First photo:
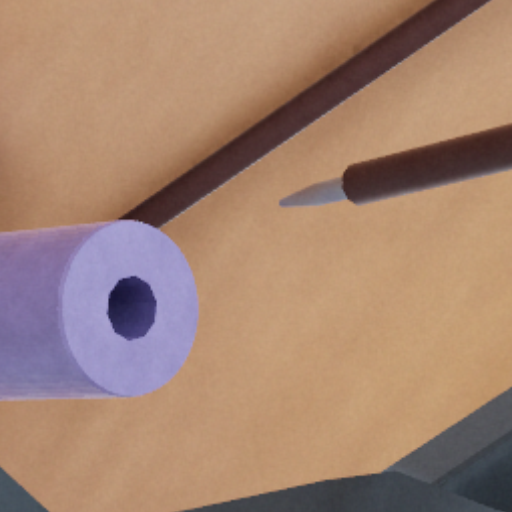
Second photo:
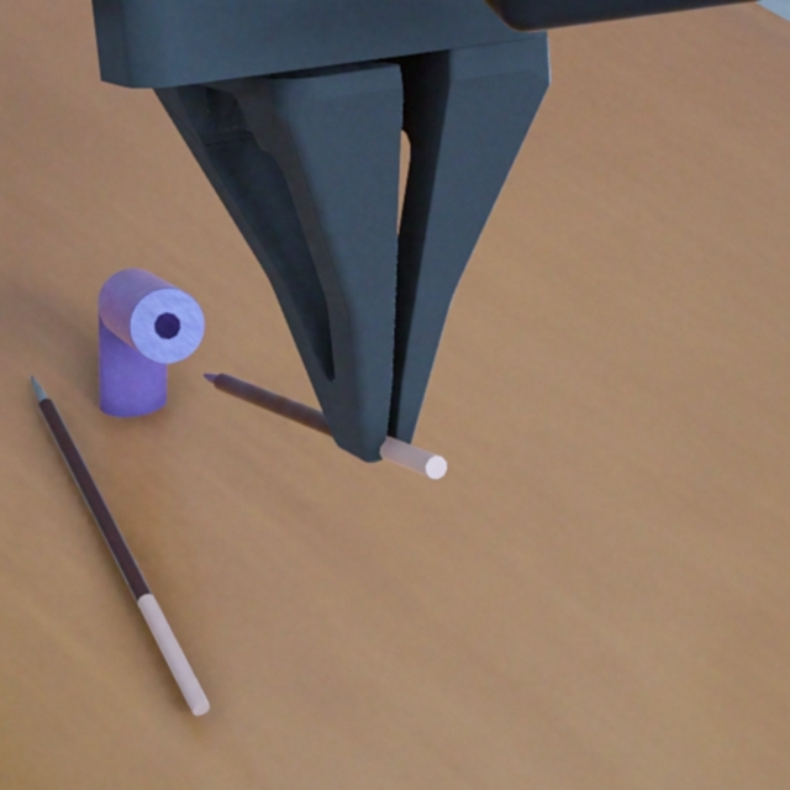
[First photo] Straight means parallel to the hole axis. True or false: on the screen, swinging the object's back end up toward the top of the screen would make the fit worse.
True
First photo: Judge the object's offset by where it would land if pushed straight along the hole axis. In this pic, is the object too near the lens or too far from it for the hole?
Too far
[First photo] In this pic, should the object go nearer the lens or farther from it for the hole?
Nearer
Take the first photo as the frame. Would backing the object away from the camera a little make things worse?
Yes
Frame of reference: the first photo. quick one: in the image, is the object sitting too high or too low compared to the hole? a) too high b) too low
a
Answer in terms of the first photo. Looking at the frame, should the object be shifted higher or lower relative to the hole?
Lower
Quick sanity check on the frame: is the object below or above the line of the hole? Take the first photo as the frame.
Above
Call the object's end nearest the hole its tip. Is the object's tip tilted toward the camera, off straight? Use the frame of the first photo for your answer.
No.
